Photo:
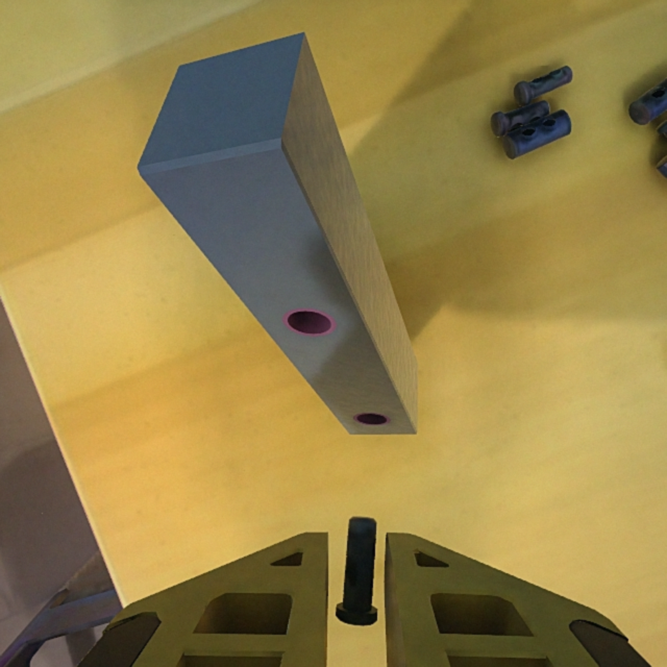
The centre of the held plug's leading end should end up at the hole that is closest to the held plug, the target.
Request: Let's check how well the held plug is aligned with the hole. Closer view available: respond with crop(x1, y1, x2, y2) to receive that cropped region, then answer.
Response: crop(230, 300, 580, 650)
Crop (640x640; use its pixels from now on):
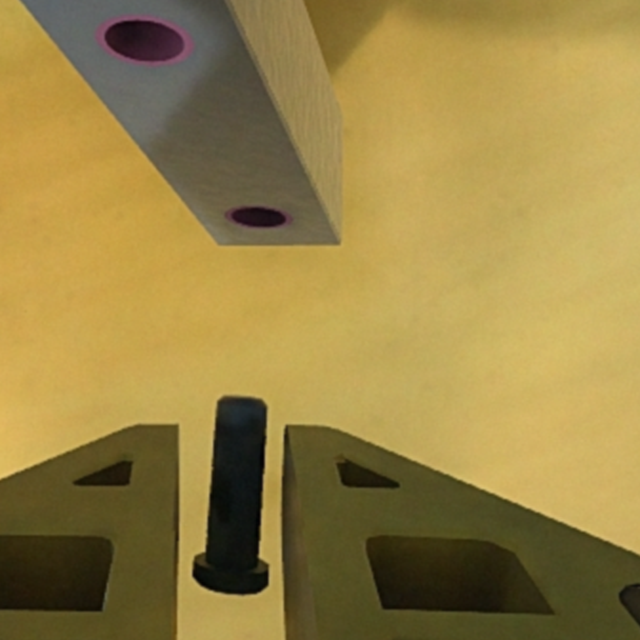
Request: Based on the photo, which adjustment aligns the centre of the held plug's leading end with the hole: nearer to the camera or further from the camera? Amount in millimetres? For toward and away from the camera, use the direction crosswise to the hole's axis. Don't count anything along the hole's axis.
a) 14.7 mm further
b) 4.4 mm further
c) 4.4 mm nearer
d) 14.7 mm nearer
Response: b
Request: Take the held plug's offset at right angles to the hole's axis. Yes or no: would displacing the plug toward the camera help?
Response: No
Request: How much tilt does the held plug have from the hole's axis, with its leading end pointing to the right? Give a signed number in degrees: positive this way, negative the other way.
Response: 0
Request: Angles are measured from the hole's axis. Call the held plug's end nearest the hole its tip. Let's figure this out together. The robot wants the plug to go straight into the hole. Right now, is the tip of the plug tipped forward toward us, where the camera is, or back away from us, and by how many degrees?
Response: Forward toward us, 14 degrees.
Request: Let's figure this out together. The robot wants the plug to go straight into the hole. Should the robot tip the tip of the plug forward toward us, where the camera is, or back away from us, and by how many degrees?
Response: Back away from us, 14 degrees.
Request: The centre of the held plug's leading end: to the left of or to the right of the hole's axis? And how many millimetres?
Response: Left, 0.5 mm
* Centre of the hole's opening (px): (258, 217)
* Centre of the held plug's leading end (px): (242, 397)
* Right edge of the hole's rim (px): (286, 219)
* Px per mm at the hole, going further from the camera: 3.0
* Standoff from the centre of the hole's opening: 20.5 mm
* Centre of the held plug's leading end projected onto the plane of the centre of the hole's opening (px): (254, 203)
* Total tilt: 14 deg
